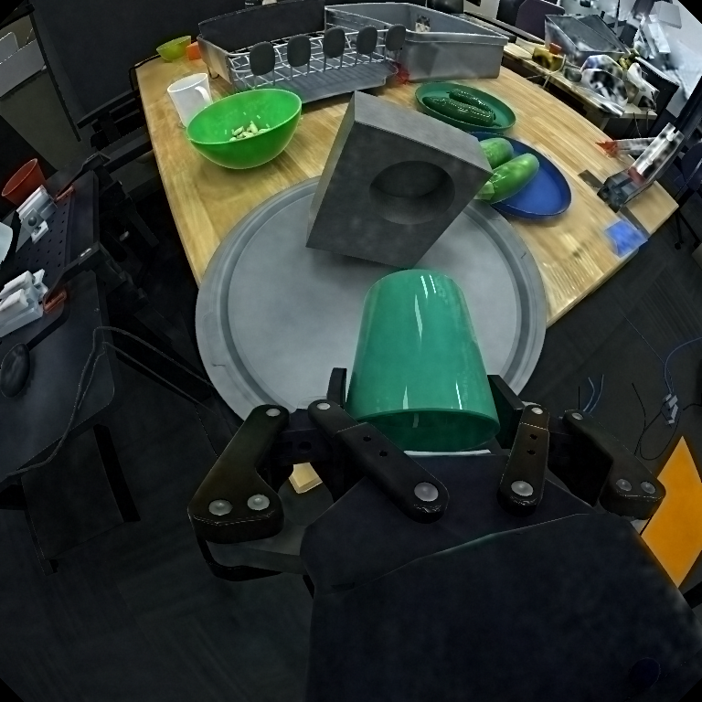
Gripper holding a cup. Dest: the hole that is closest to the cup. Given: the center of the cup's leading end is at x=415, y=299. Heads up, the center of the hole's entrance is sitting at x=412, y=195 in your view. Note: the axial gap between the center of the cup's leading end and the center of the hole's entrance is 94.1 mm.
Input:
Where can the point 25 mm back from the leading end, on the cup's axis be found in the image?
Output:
x=416, y=336
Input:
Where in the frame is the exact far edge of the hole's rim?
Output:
x=416, y=224
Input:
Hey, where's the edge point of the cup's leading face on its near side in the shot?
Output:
x=410, y=267
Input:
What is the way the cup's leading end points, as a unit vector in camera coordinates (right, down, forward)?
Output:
[0.07, -0.87, 0.49]
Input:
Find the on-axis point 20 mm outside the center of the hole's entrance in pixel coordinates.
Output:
x=415, y=213
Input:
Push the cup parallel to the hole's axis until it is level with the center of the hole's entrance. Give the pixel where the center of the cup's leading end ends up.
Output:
x=402, y=192
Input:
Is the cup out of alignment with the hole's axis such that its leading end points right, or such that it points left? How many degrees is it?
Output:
2° right
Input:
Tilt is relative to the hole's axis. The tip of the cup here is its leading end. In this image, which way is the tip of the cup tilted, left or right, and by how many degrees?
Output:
Right, 2 degrees
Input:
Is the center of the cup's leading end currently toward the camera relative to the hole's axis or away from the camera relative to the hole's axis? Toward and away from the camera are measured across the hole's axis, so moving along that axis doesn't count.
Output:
toward
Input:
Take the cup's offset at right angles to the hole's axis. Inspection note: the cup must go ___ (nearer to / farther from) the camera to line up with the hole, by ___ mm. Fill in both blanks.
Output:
Farther from, 3.6 mm
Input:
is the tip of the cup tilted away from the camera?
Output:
yes
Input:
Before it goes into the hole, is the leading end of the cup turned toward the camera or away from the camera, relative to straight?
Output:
away
